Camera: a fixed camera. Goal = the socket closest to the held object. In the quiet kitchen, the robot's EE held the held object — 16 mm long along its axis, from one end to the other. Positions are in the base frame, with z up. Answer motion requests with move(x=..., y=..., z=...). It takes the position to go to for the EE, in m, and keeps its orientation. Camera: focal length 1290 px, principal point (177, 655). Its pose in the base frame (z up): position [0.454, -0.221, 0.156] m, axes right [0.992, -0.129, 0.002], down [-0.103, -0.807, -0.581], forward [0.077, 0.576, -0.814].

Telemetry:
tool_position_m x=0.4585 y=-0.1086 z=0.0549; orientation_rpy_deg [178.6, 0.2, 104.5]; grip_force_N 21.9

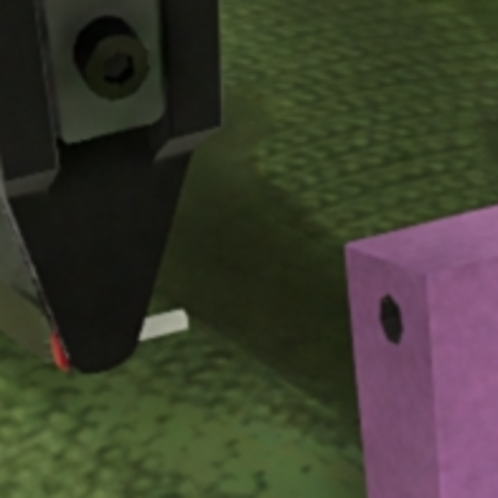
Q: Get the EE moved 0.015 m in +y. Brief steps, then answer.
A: Now at x=0.4585 y=-0.1086 z=0.0549
Move by x=0.0000 y=0.0150 z=0.0000
x: 0.4585 + 0.0000 = 0.4585
y: -0.1086 + 0.0150 = -0.0936
z: 0.0549 + 0.0000 = 0.0549
Answer: move(x=0.4585, y=-0.0936, z=0.0549)
